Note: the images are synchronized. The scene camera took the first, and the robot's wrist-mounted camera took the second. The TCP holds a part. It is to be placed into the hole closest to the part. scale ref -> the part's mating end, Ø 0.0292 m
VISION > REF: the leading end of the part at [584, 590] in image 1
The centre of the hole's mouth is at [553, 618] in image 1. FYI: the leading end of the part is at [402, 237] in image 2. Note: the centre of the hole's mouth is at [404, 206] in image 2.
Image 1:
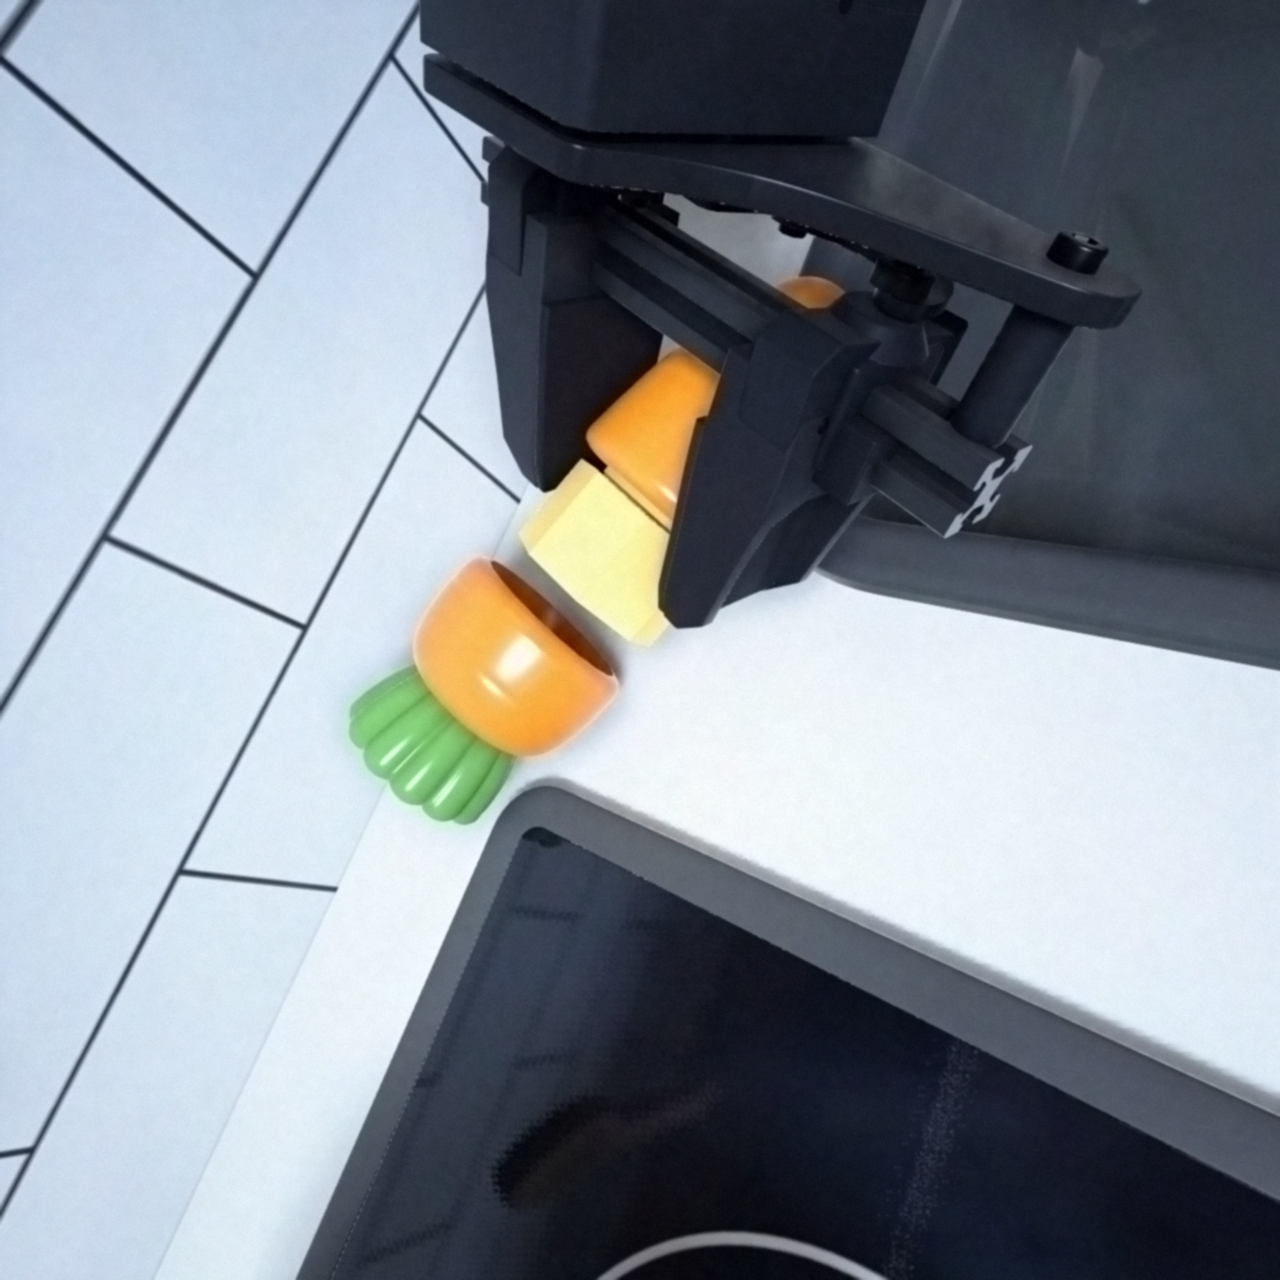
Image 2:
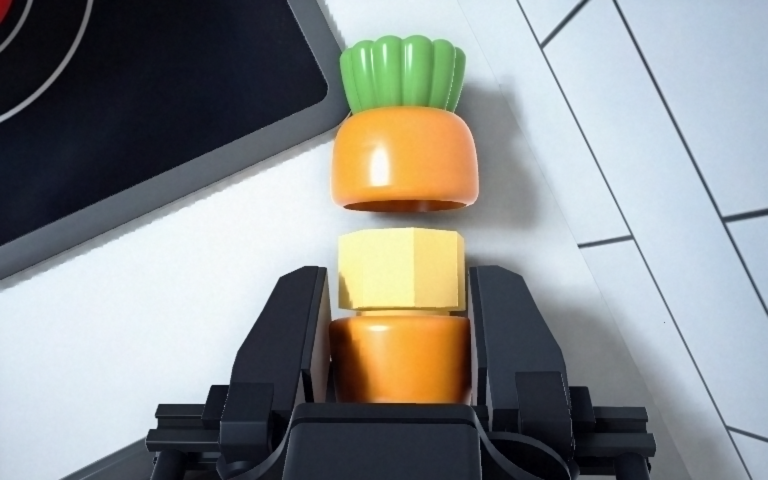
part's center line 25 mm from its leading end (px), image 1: [675, 486]
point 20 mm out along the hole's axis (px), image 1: [628, 540]
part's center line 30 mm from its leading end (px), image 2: [402, 359]
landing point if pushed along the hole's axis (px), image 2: [401, 206]
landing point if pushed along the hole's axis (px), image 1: [555, 621]
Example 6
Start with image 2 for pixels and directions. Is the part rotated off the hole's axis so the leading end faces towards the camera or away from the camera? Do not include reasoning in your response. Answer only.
away
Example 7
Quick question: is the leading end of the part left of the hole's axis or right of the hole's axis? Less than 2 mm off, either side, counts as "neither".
neither
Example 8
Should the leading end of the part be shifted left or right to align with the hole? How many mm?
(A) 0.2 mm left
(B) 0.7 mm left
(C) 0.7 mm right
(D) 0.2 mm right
C
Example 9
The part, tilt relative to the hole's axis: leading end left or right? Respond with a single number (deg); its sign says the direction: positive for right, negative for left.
0
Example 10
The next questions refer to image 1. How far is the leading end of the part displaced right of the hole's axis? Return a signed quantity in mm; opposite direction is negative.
0.6
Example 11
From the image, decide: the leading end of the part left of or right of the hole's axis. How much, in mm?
right, 0.6 mm
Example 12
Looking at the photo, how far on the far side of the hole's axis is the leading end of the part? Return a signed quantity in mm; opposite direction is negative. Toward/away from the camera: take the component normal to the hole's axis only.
-0.4
